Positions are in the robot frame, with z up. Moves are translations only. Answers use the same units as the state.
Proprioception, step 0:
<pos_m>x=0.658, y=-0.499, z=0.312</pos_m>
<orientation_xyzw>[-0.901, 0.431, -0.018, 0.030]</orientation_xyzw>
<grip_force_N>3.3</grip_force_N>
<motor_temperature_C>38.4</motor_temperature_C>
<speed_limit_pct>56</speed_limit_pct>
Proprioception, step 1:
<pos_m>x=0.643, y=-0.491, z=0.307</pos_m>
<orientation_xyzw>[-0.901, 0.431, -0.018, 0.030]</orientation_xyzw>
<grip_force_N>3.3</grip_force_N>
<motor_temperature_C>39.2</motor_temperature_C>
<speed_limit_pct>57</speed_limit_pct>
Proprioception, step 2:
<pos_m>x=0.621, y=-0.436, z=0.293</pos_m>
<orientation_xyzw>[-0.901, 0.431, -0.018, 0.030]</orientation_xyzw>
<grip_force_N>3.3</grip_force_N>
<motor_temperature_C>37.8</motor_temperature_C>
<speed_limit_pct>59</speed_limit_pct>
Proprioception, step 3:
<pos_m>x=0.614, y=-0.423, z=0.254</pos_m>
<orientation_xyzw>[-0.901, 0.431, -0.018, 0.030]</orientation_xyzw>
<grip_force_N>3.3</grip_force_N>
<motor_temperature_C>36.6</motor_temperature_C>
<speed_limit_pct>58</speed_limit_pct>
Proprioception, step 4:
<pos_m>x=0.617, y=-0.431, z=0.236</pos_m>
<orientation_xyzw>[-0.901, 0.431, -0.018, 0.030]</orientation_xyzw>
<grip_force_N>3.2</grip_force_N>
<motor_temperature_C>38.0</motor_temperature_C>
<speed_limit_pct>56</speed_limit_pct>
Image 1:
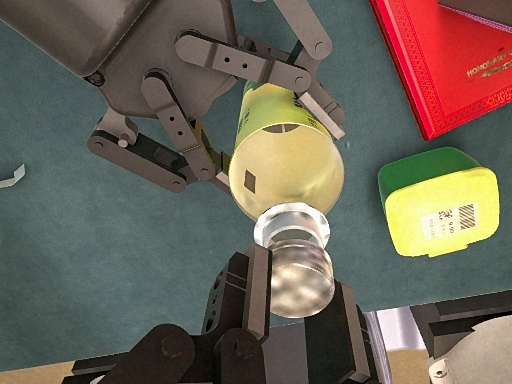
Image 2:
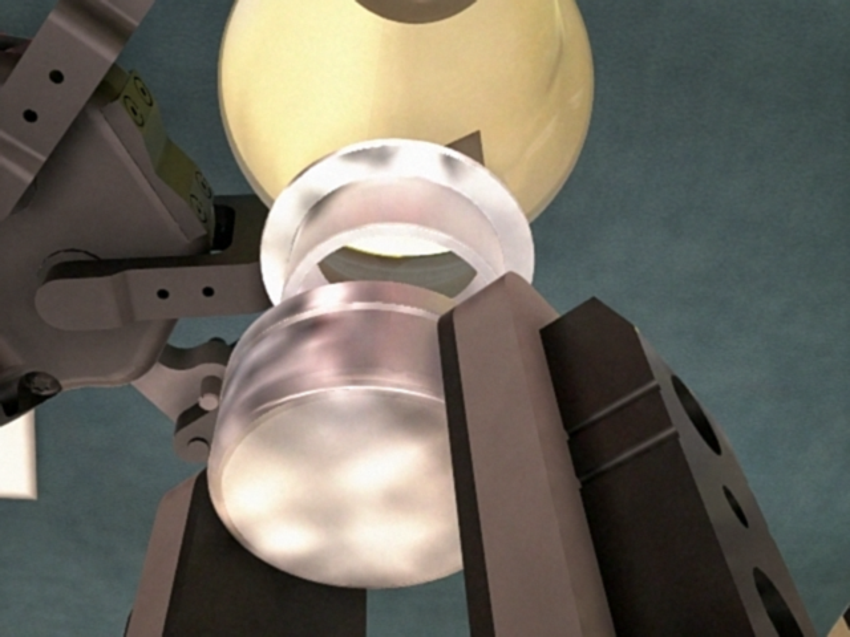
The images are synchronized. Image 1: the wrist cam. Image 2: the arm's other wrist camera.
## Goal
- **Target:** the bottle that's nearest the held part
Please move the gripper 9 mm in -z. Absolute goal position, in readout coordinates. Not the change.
x=0.617, y=-0.431, z=0.227

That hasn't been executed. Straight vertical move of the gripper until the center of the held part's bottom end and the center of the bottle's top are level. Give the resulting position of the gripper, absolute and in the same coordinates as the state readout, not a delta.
x=0.617, y=-0.431, z=0.224

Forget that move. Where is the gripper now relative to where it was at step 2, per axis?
x=-0.004, y=0.005, z=-0.057
